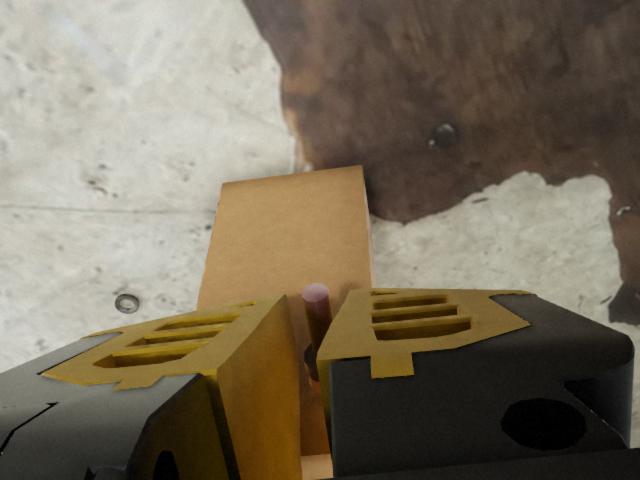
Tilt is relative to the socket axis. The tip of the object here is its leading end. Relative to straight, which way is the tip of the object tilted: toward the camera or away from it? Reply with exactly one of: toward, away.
away
